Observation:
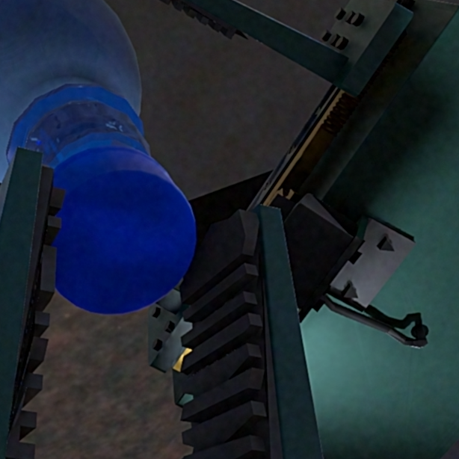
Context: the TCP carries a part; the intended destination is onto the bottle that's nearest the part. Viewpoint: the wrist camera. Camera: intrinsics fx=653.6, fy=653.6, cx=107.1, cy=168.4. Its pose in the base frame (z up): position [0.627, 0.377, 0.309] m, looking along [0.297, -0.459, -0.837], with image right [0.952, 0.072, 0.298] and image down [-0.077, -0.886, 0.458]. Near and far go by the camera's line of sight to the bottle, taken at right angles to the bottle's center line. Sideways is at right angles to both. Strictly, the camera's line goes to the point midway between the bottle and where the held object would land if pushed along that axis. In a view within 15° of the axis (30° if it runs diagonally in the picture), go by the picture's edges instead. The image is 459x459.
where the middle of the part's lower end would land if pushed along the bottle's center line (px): [95, 198]
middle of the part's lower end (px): [105, 216]
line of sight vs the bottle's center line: 34°
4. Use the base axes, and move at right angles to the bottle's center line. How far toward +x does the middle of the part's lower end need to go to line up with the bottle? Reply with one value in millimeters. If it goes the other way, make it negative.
0.7
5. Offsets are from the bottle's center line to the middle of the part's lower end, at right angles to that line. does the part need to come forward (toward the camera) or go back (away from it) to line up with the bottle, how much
forward, 2.1 mm
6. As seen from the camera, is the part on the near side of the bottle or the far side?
far
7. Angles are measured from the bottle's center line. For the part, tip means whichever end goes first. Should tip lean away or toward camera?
toward
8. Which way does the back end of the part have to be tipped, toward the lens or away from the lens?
Away from the lens
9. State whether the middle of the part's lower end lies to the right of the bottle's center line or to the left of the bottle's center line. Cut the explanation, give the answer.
left
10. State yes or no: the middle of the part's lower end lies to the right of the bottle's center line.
no
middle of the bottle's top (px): [99, 186]
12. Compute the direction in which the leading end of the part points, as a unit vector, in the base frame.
[0.07, -0.12, -0.99]
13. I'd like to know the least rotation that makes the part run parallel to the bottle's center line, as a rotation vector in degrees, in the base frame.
[7, 4, 0]
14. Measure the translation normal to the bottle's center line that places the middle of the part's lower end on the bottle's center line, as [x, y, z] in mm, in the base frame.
[0.7, 2.8, 0.0]
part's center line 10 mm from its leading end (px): [118, 239]
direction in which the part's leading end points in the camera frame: [-0.24, -0.35, 0.91]
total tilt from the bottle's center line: 8°
